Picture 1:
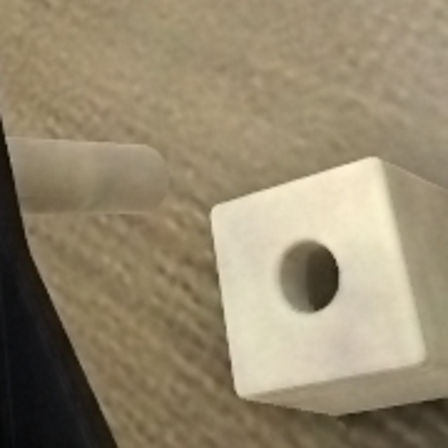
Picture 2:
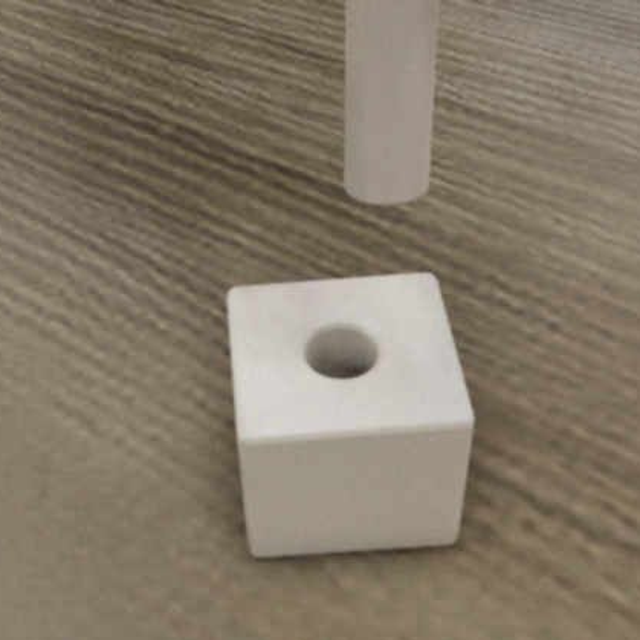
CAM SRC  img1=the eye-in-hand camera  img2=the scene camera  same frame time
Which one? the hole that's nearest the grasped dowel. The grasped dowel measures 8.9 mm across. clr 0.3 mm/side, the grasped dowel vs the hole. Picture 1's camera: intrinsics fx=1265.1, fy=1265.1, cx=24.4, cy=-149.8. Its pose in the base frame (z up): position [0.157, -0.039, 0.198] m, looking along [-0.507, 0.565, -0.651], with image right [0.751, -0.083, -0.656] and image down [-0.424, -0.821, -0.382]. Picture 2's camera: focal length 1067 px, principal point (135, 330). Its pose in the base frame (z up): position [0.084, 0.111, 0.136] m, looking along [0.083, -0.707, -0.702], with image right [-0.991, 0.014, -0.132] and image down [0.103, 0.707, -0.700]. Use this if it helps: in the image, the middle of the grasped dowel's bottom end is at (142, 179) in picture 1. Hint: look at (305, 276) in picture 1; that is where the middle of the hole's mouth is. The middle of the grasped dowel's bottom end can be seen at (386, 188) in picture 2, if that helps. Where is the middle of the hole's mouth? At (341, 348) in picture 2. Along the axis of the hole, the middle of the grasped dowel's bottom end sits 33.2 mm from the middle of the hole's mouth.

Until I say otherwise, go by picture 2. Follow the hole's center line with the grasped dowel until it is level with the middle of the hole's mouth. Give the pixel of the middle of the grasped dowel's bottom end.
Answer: (377, 391)
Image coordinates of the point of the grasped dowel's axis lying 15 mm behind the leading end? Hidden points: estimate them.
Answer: (390, 53)
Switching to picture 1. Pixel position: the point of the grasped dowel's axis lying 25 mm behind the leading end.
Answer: (20, 176)
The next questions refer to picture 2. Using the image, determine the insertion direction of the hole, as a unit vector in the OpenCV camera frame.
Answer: [0.13, 0.70, 0.70]
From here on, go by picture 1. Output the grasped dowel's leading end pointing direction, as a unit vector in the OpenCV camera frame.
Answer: [0.65, 0.20, 0.73]
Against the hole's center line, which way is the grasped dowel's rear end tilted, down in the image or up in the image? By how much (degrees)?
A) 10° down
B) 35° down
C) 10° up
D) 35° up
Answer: A
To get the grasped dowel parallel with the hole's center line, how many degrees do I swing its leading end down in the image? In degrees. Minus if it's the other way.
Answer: +10
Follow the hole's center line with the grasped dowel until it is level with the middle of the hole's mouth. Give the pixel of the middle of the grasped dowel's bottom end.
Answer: (274, 226)
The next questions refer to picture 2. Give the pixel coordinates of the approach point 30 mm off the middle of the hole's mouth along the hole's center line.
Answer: (342, 169)
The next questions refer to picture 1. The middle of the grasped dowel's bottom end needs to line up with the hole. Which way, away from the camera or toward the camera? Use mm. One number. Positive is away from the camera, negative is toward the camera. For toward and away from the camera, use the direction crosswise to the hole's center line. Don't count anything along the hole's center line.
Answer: -7.2
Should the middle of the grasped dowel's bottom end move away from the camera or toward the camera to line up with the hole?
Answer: Toward
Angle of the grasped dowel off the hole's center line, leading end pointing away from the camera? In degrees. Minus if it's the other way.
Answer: +4
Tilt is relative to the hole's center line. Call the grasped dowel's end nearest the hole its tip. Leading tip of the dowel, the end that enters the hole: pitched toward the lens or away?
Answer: Away
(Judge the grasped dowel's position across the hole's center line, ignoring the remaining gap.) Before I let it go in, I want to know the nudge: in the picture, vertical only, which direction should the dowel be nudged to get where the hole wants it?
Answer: Down
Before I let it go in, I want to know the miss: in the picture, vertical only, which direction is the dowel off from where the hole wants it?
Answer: Up
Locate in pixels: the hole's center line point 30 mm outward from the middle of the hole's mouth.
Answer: (187, 238)
